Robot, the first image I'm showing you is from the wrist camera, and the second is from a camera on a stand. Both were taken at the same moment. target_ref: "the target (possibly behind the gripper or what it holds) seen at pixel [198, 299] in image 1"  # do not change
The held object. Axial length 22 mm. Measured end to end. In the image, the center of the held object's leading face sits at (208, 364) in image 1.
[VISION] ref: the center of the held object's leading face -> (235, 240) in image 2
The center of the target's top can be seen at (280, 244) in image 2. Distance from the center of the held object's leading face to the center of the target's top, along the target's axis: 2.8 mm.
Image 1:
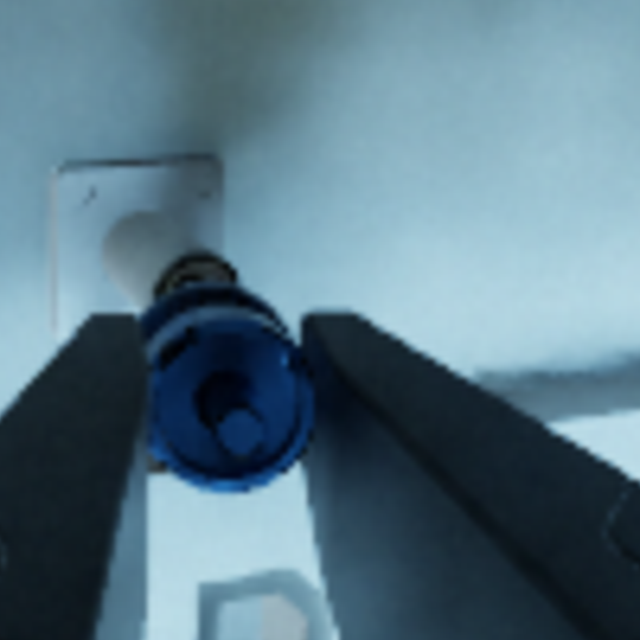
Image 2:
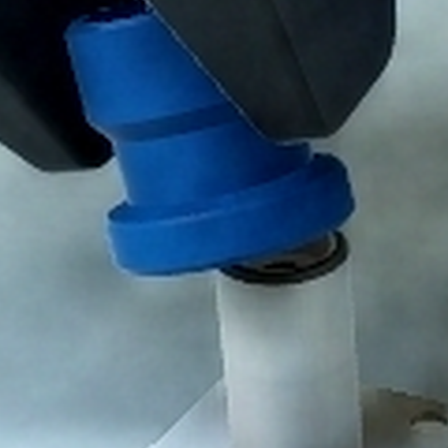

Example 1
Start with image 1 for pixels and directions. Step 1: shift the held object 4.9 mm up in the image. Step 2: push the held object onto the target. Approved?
No. Swing the held object's tail end 16.3 deg right and 9.3 deg down in the image, pivoting on its leading end. Then make that move, and slide it straight on.
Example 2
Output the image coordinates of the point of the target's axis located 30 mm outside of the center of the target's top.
(366, 439)
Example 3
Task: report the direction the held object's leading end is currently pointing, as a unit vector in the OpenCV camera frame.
[0.01, -0.09, 1.00]
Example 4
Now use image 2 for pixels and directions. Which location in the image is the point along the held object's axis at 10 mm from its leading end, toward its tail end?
(194, 81)
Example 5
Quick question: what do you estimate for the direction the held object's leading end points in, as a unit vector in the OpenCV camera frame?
[0.26, 0.96, 0.11]
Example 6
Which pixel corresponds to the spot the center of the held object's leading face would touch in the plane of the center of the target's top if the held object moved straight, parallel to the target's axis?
(239, 280)
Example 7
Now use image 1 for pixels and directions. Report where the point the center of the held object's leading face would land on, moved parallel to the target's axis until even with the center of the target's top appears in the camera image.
(197, 353)
